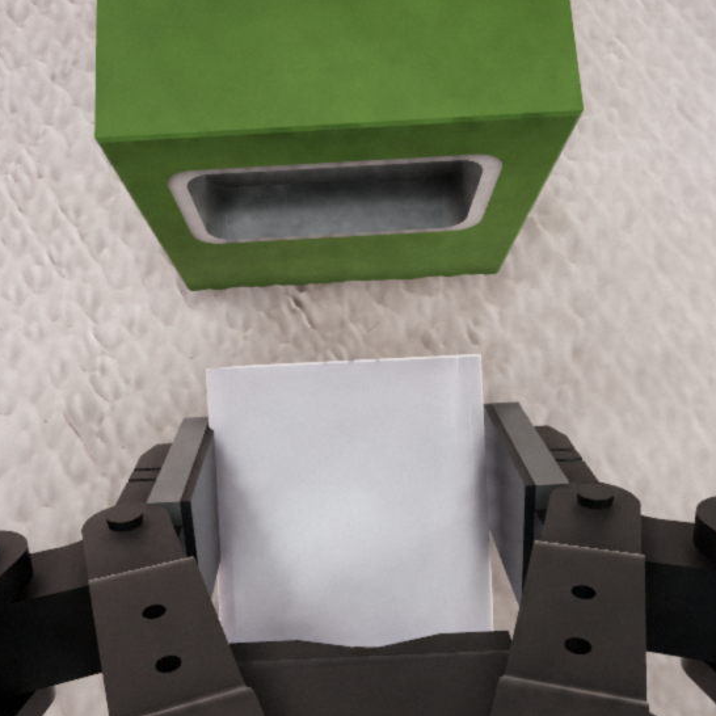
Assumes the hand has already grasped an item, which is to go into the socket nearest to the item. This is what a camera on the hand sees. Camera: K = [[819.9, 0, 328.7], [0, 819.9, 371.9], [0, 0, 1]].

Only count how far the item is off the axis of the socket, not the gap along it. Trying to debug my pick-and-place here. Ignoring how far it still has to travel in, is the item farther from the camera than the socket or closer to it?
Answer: Farther
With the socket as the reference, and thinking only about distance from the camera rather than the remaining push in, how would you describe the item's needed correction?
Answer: Closer to the camera
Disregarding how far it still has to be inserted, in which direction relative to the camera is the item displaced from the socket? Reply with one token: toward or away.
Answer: away
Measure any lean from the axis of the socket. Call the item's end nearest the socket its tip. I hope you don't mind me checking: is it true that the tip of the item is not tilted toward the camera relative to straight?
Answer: No
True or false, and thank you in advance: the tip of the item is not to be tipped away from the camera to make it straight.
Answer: False
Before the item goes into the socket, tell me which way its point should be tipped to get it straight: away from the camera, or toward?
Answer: Away
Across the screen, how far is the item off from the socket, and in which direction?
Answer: 0.6 mm to the right
